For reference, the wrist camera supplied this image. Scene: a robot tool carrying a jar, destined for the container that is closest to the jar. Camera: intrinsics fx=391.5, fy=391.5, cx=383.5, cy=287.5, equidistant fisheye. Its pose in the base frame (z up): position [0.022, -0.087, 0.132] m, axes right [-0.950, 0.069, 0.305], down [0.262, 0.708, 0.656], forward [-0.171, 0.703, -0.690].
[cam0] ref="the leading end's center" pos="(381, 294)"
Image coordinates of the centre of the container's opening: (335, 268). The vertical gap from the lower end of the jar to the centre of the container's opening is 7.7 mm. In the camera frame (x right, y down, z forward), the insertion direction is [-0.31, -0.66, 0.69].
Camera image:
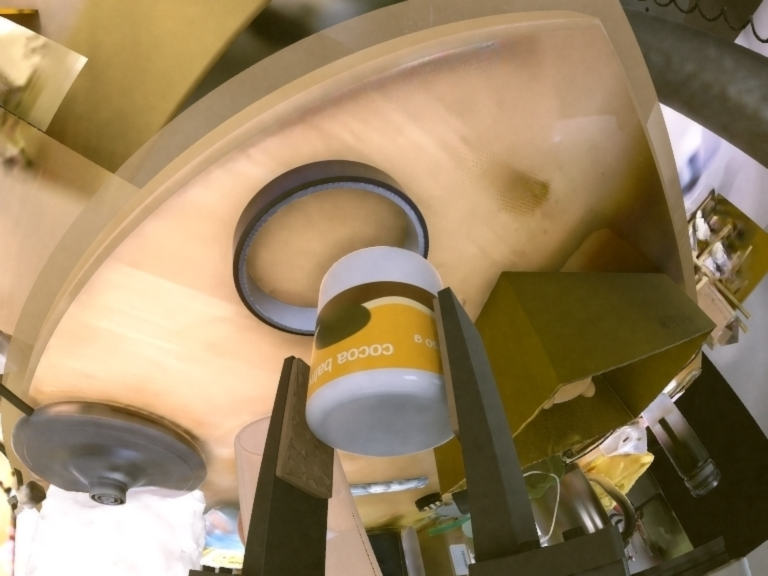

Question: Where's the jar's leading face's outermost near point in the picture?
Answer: (365, 246)
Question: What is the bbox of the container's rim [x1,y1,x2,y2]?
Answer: [245, 188, 419, 330]
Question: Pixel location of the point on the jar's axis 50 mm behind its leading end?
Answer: (387, 401)
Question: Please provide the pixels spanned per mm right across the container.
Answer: 2.5
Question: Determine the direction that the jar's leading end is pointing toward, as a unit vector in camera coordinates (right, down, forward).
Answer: [-0.04, -0.68, 0.73]
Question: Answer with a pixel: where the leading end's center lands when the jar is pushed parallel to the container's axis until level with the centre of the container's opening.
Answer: (376, 282)
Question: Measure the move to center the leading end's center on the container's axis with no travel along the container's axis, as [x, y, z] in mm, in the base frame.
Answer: [15.6, -12.9, 0.0]
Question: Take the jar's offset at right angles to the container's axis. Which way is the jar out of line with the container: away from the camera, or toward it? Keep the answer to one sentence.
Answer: It is out of line away from the camera.
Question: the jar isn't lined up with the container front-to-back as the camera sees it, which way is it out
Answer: back, away from the camera
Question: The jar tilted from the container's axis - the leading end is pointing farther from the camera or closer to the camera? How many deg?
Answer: farther, 4.4°
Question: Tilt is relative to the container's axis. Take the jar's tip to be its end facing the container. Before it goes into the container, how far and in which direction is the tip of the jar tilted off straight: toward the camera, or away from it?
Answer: 4.4° away from the camera
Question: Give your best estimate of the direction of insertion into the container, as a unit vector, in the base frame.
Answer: [0.00, 0.00, -1.00]
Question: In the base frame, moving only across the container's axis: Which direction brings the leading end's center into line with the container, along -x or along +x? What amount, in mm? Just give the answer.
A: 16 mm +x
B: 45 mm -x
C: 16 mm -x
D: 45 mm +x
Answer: A
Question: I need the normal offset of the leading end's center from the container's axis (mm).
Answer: 20 mm
